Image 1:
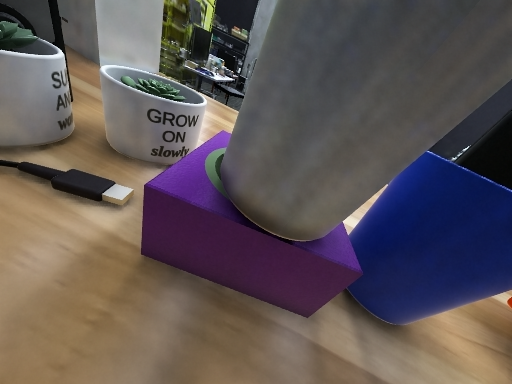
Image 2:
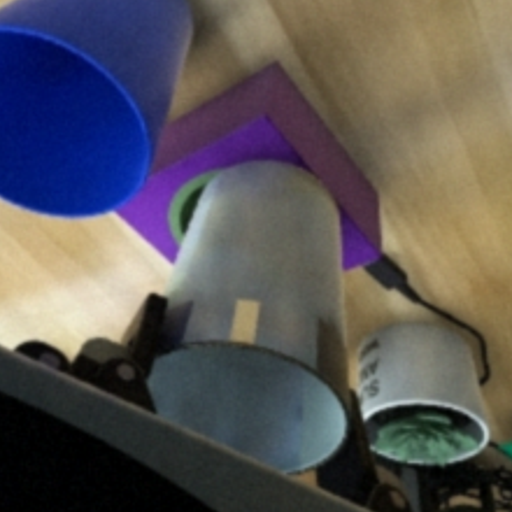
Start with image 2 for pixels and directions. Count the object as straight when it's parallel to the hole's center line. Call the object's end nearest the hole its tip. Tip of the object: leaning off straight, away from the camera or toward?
Away

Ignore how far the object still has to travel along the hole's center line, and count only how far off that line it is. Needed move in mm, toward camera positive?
-15.9 mm

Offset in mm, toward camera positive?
15.9 mm

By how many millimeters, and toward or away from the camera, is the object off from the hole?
15.9 mm toward the camera.

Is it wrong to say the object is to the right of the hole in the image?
No
